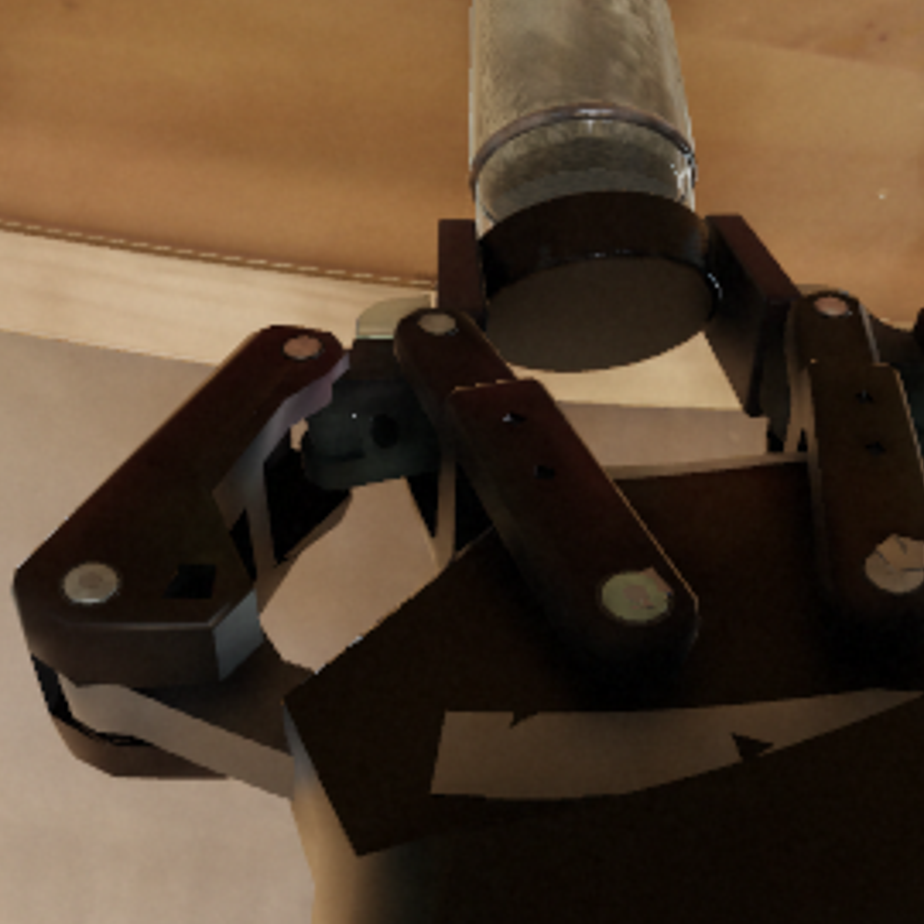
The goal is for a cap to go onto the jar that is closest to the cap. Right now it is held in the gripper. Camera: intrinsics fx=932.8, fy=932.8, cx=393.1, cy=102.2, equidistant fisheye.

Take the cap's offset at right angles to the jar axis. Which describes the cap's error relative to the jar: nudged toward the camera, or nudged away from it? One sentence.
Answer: It's nudged away from the camera.
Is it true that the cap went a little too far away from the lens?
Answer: Yes
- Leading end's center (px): (588, 260)
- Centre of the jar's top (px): (586, 236)
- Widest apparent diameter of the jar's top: 221 px
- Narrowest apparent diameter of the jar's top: 117 px
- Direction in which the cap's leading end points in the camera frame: [0.00, -0.76, 0.66]
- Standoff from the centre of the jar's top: 0.35 cm
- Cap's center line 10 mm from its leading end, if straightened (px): (591, 309)
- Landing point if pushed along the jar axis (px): (587, 244)
